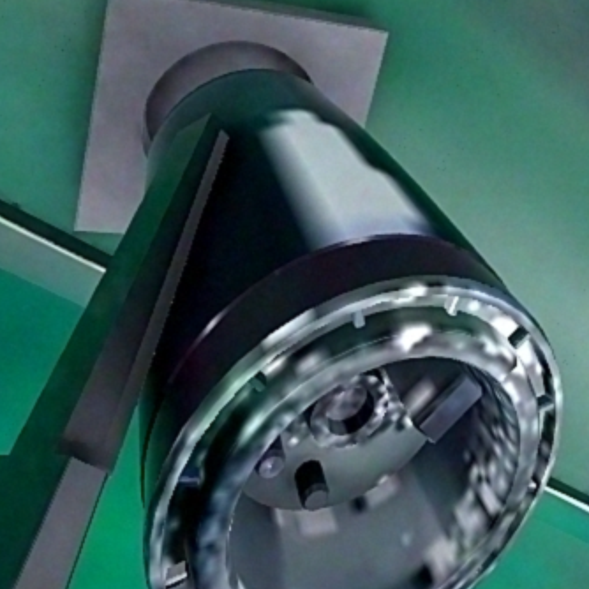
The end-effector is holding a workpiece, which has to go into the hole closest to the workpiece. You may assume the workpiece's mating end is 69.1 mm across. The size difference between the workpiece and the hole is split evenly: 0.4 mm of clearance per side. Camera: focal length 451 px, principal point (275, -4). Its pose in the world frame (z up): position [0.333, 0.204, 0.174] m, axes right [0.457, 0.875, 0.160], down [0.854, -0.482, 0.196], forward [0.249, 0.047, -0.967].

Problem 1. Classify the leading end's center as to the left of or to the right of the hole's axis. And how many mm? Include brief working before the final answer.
Leading end at (251, 166), hole at (234, 127)
Gap along the axis ≈ 24.3 mm
Pushed straight in, it lands at (244, 131)
Its miss has a component of 9.5 px to the right
Scale that way ≈ 2.6 px/mm
Offset = 9.5 / 2.6 = 3.7 mm
Answer: 3.7 mm right
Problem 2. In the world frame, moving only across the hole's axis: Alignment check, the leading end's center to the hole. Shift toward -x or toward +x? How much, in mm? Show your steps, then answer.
Move to the right ≈ -3.6 mm, along [0.33, 0.94, 0.00]
Move away from the viewer ≈ -2.2 mm, along [0.94, -0.33, 0.00]
x: -3.6 × 0.33 + -2.2 × 0.94 = -3.3 mm
Answer: 3.3 mm -x
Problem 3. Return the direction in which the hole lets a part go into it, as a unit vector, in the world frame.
[0.00, 0.00, -1.00]
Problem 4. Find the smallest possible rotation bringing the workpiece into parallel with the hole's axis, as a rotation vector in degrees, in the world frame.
[6, -1, 0]
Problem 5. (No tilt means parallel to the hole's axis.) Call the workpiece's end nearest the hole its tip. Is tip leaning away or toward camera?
away
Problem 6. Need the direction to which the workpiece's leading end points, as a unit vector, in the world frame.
[-0.01, -0.10, -0.99]
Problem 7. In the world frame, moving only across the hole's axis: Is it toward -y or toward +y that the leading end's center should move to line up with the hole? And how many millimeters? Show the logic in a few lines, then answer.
Move to the right ≈ -3.6 mm, along [0.33, 0.94, 0.00]
Move away from the viewer ≈ -2.2 mm, along [0.94, -0.33, 0.00]
y: -3.6 × 0.94 + -2.2 × -0.33 = -2.7 mm
Answer: 2.7 mm -y
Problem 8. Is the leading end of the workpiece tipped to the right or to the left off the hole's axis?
left
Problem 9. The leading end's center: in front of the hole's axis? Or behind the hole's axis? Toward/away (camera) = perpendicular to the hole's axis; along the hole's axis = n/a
behind
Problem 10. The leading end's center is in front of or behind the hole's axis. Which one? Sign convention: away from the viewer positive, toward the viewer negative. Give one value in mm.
2.2
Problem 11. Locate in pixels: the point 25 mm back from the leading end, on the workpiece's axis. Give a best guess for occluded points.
(269, 211)
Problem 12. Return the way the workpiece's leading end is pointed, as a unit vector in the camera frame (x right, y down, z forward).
[-0.25, -0.15, 0.95]
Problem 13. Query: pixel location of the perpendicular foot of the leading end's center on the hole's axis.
(240, 162)
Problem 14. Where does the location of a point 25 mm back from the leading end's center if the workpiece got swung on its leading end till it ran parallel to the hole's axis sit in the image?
(261, 215)
